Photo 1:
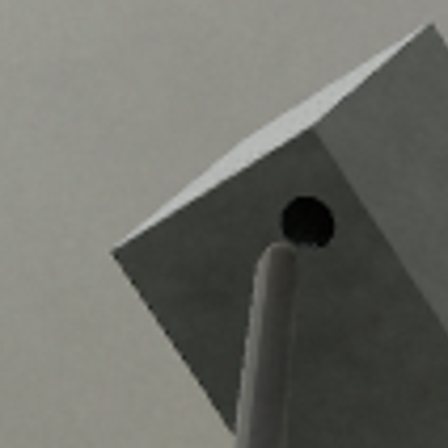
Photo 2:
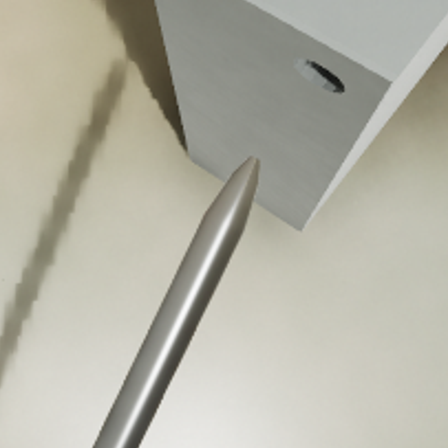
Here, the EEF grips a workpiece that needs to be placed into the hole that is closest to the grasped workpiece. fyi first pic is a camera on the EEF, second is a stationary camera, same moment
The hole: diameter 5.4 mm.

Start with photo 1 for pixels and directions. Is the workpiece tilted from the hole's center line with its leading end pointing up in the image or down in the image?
up
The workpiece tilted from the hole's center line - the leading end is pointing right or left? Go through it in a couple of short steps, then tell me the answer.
Leading end at (280,248)
30 mm back along its center line: (268,353)
If it were straight, that would be at (185,338)
The difference has a component of 80.8 px right
At about 11.17 px/mm, that's 80.8 / 11.17 = 7.2 mm
Its back end leans asin(7.2 / 30) = 14° that way, so its leading end points left
Final answer: left
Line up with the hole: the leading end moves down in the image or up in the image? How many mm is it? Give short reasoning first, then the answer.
Leading end at (280,248), hole at (307,223)
Gap along the axis ≈ 9.4 mm
Pushed straight in, it lands at (306,223)
Its miss has a component of 0.1 px up in the image
Scale that way ≈ 10.01 px/mm
Offset = 0.1 / 10.01 = 0.0 mm
Final answer: 0.0 mm
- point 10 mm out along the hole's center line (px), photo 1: (279,250)
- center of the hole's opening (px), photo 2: (318,75)
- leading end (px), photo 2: (255,158)
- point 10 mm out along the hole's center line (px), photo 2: (251,164)
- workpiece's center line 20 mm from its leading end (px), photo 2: (162,348)
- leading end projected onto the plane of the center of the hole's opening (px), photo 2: (318,75)
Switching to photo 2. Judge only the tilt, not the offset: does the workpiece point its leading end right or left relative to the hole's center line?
left
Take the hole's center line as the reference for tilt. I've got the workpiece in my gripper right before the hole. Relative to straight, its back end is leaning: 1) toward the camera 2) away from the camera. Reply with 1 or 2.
2
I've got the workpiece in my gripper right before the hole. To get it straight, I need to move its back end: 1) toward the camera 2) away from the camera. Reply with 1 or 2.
1
